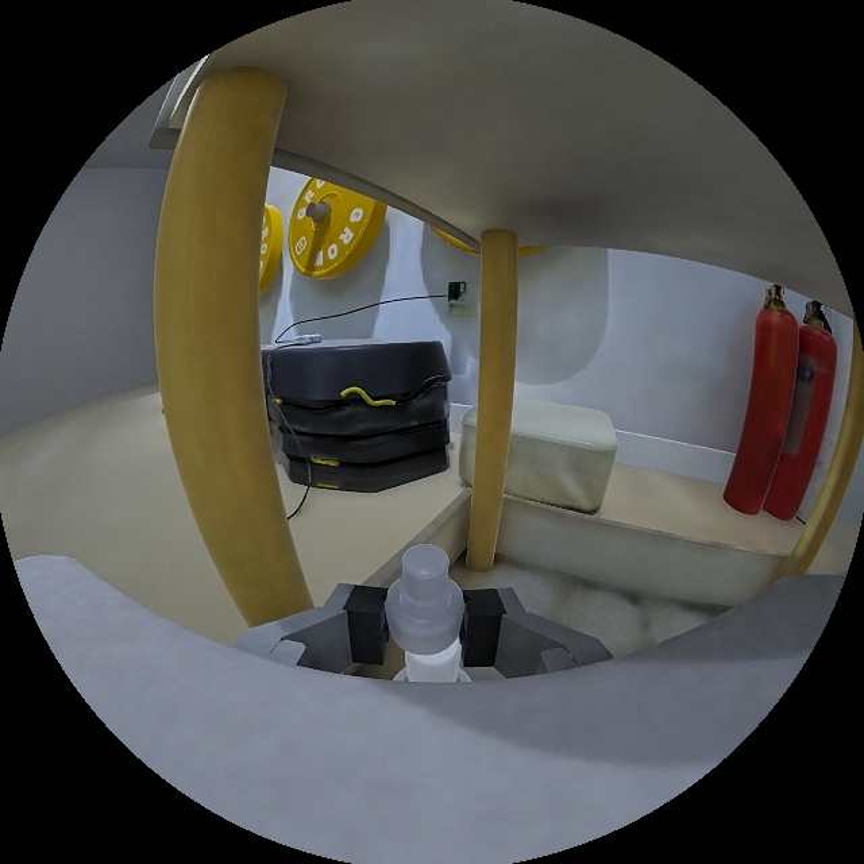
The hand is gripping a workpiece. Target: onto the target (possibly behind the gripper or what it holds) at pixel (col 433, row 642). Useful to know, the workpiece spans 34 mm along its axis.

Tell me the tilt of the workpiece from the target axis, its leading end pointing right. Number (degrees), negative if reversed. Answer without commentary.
-1
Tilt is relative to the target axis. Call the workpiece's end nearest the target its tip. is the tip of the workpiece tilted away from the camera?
yes
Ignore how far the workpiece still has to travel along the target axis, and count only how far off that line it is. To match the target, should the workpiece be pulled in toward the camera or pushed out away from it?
Pulled in
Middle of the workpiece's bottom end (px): (424, 623)
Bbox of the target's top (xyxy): [406, 622, 460, 664]
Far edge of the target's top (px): (432, 621)
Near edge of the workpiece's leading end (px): (424, 655)
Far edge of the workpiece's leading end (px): (425, 595)
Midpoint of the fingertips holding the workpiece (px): (425, 606)
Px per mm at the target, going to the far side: 2.6
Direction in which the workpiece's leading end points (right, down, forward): [-0.02, 0.89, 0.46]
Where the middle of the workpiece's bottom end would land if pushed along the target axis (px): (424, 630)
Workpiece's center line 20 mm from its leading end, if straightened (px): (423, 582)
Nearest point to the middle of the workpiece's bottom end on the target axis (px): (433, 636)
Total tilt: 8 degrees
